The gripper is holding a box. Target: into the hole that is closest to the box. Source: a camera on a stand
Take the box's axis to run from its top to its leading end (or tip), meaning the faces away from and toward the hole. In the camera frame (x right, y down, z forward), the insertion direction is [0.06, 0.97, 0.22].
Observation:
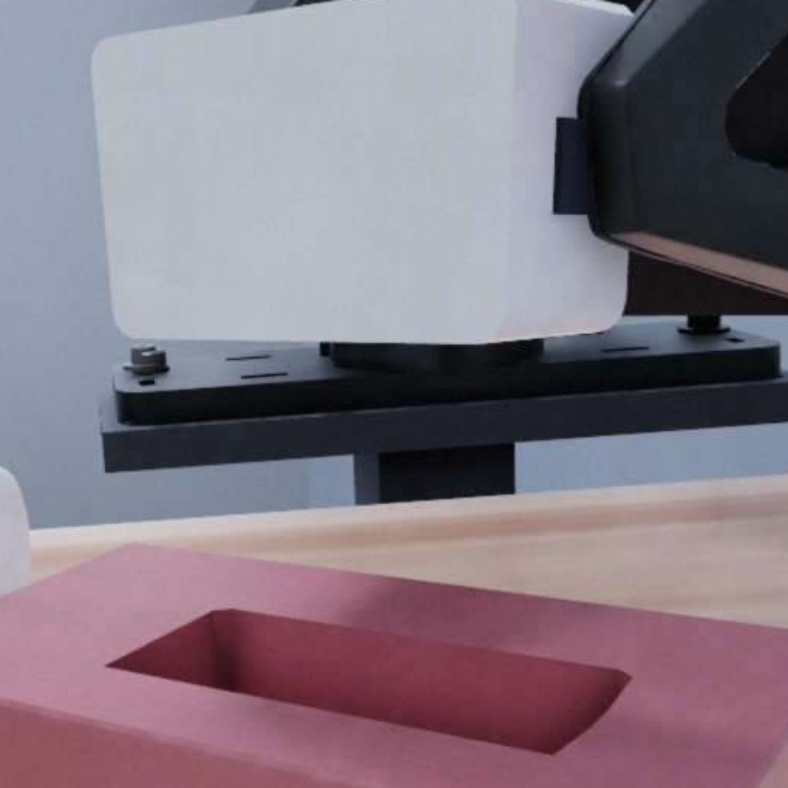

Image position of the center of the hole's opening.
(363, 669)
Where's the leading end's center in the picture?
(351, 340)
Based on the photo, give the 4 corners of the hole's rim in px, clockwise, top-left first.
(103, 666), (219, 606), (644, 673), (560, 756)
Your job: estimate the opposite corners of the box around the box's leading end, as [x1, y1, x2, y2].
[116, 328, 616, 357]
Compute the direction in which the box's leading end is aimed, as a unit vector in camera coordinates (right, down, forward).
[0.01, 0.99, 0.16]
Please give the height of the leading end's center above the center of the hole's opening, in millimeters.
35.6 mm
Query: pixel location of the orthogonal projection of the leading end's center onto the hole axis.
(352, 340)
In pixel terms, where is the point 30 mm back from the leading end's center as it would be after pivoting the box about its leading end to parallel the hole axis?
(341, 35)
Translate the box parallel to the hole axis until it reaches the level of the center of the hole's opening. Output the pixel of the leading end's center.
(361, 669)
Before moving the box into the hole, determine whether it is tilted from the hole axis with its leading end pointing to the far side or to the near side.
Near side
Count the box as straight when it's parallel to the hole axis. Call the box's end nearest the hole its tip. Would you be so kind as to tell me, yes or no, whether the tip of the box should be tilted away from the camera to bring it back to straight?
Yes
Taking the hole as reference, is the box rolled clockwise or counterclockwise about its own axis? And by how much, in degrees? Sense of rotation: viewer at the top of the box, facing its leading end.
Clockwise, 9°
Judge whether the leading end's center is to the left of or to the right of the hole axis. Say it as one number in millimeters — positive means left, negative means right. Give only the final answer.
0.1
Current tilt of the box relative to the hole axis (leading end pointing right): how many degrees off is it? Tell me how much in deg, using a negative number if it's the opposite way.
-3
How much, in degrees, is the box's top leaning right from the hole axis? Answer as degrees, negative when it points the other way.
3
